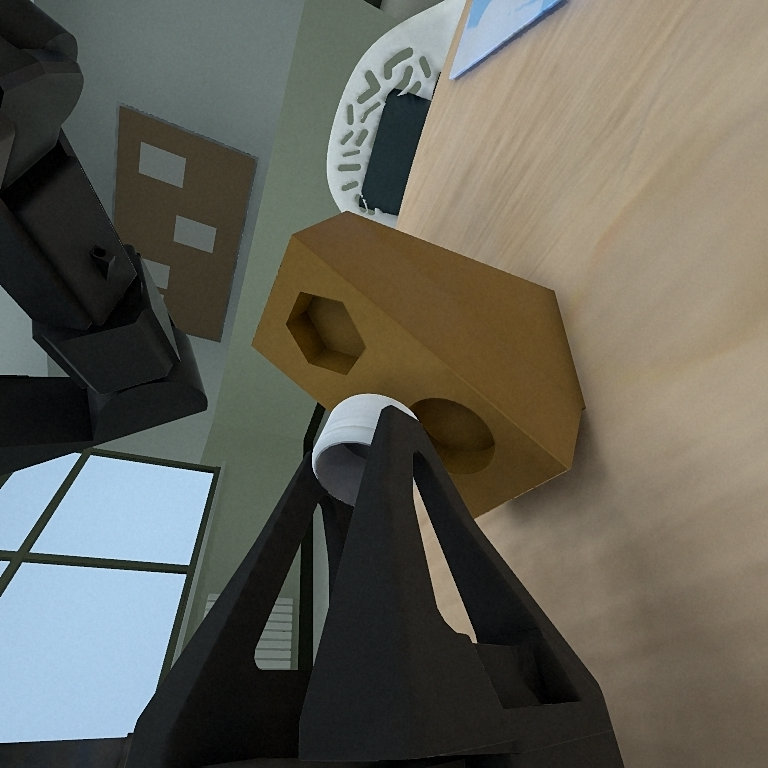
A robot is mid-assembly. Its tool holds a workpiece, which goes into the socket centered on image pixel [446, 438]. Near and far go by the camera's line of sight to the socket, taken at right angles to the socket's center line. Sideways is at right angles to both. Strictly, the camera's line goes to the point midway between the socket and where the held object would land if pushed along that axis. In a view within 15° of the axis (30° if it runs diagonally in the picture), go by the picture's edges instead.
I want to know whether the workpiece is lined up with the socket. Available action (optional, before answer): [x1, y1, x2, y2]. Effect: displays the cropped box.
[260, 240, 590, 570]
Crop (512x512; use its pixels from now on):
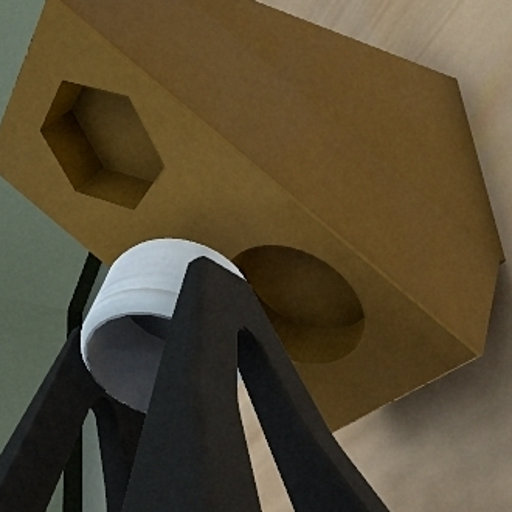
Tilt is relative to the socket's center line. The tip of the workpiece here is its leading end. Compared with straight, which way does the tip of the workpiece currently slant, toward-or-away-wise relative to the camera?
Away from the camera
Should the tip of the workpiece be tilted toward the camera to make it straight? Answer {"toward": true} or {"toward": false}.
{"toward": true}
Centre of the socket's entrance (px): [289, 307]
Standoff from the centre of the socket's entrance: 16.0 mm
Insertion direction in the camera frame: [0.45, -0.53, 0.72]
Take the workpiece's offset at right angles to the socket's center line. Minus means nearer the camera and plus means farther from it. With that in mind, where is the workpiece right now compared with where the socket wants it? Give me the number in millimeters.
-1.3 mm
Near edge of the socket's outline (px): [324, 261]
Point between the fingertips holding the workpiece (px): [156, 304]
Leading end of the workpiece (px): [181, 293]
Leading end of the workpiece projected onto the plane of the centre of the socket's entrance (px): [213, 252]
